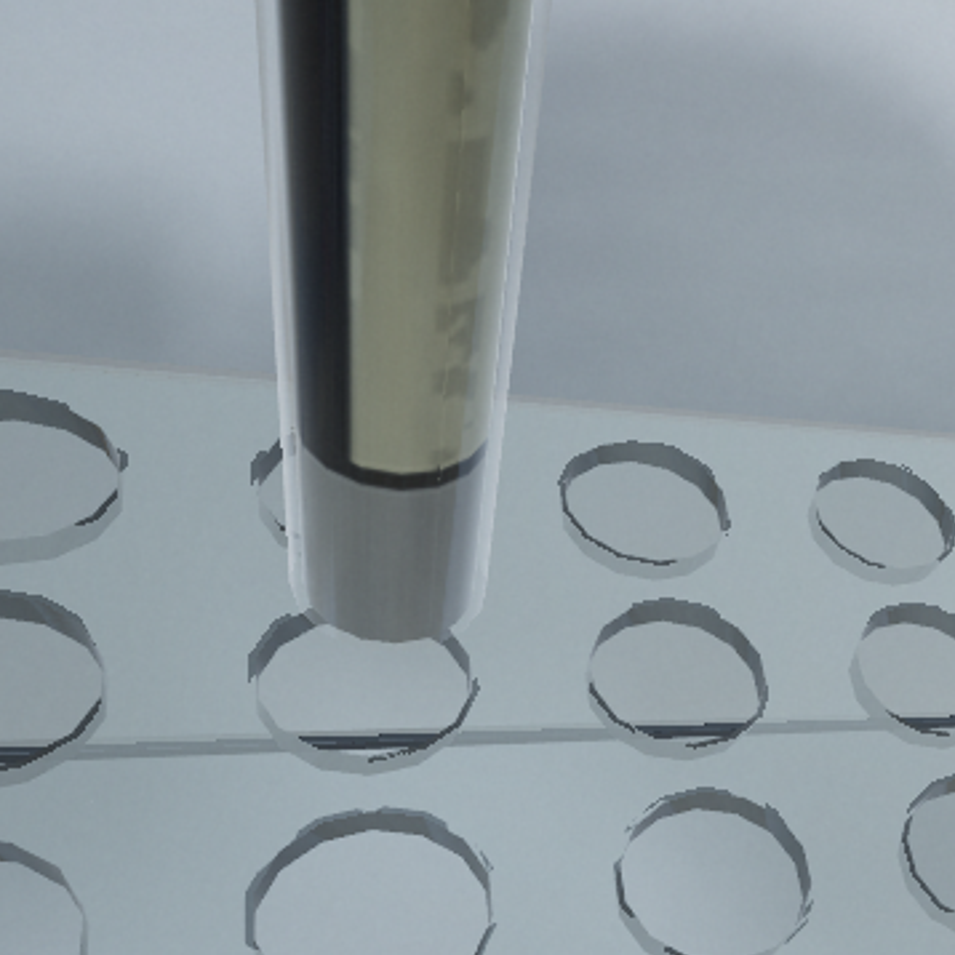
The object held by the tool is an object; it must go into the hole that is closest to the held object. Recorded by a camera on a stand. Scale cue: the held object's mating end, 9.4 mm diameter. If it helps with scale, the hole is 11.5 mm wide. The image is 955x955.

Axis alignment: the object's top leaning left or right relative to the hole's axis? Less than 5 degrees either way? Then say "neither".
neither
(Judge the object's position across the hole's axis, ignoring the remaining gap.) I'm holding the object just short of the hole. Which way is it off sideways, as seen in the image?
Right.
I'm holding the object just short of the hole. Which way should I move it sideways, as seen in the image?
Left.
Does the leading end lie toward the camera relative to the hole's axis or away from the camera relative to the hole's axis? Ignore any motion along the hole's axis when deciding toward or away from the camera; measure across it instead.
Toward
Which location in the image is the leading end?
(391, 582)
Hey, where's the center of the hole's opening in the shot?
(366, 675)
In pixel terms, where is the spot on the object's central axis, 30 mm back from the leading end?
(405, 83)
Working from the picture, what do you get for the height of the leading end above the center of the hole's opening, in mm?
10.6 mm
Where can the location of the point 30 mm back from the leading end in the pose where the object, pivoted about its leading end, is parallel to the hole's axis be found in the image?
(402, 86)
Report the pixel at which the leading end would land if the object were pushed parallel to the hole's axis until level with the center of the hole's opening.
(388, 691)
